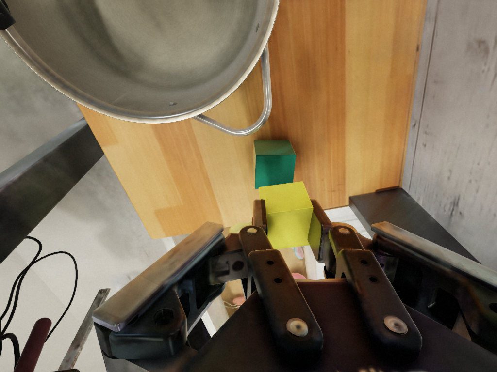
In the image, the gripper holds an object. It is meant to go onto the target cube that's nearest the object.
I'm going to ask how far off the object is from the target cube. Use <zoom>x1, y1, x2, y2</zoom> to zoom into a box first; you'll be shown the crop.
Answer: <zoom>210, 130, 320, 240</zoom>
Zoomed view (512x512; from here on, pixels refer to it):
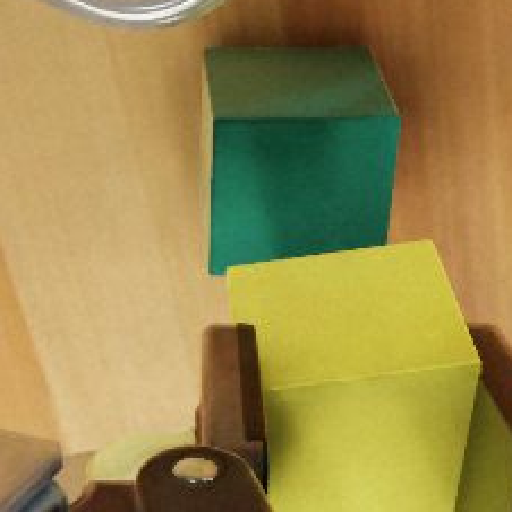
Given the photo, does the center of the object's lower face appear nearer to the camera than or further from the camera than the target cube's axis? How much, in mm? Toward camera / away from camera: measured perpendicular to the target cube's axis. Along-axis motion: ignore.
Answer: 7.6 mm further
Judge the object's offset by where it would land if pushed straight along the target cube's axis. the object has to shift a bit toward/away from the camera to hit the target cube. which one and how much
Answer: toward, 7.6 mm
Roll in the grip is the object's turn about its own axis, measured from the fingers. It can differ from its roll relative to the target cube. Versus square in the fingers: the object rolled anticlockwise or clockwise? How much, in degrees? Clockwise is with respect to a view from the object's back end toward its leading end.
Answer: 9.1° anticlockwise
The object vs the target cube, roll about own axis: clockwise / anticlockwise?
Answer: anticlockwise
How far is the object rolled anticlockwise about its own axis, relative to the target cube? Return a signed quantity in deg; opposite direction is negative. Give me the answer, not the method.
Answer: 8.7
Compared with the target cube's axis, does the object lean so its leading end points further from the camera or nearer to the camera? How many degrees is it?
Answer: 0.6° further
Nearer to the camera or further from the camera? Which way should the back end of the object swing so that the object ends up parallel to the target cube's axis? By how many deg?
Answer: 0.6° further
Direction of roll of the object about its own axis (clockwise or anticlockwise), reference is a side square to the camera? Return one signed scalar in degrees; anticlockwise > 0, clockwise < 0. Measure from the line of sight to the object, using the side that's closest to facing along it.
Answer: -6.5
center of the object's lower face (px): [335, 334]
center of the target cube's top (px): [302, 200]
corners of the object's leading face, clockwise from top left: [224, 265], [432, 237], [438, 398], [248, 423]
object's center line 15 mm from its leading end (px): [351, 398]
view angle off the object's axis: 36.2°
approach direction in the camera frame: [-0.04, -0.53, 0.85]
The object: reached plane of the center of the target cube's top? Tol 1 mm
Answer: no
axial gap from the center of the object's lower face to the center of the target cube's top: 26.7 mm
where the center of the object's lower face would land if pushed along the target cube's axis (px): [311, 239]
